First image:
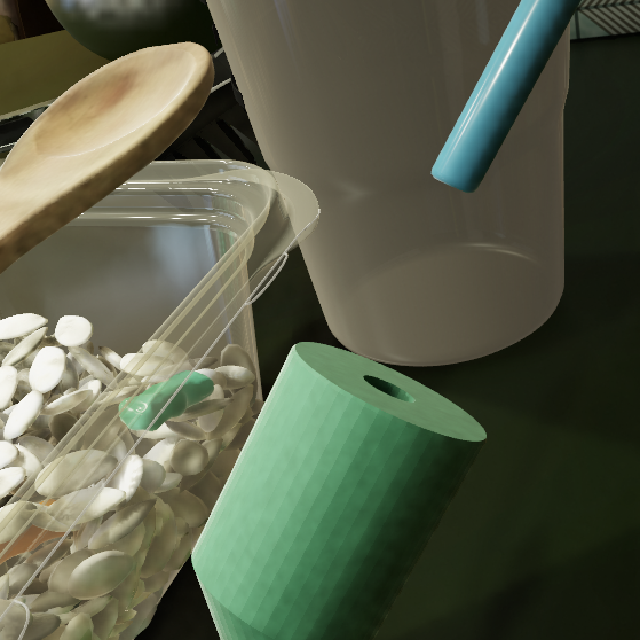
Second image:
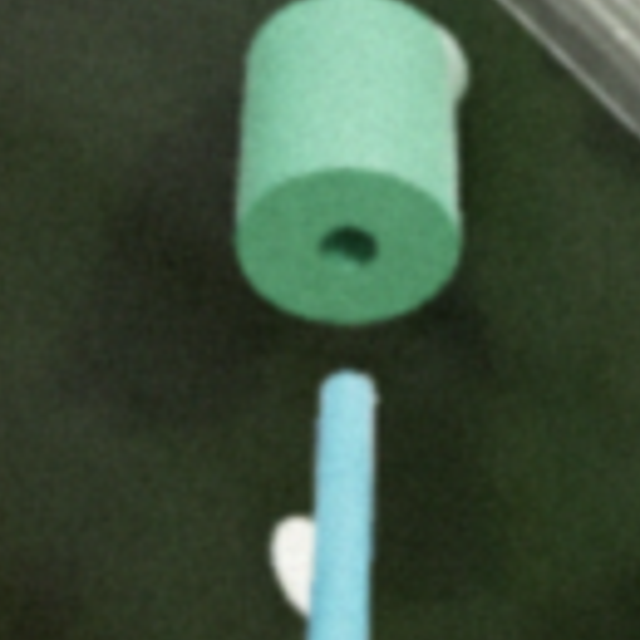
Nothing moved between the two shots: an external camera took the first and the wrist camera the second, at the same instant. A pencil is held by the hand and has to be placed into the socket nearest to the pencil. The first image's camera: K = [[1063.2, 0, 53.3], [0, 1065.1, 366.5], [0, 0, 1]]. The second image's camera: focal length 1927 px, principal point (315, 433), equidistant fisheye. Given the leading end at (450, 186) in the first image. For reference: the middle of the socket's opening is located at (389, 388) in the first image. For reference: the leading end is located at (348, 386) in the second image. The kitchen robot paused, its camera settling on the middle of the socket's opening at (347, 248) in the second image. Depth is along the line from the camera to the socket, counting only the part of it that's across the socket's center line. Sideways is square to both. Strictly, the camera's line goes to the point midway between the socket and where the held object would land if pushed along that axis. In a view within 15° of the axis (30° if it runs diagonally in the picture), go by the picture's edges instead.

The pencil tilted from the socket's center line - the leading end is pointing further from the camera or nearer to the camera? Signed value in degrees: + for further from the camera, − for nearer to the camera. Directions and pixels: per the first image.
+1
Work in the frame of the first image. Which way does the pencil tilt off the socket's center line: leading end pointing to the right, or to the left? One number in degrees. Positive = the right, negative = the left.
-1
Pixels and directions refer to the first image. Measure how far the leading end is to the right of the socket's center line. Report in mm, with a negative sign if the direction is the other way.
-5.5
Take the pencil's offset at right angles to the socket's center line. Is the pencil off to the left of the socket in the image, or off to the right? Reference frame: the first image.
It's off to the left.
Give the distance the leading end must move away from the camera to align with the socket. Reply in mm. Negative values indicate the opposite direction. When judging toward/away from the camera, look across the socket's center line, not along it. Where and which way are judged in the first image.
+2.8
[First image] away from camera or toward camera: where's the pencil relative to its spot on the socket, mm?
toward camera, 2.8 mm
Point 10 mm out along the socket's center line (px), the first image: (420, 329)
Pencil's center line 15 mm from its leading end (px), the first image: (505, 84)
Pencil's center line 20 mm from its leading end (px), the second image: (342, 514)
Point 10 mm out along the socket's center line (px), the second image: (347, 301)
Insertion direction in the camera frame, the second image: [0.02, -0.77, 0.63]
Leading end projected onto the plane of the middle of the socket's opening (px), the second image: (349, 216)
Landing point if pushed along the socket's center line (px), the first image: (353, 375)
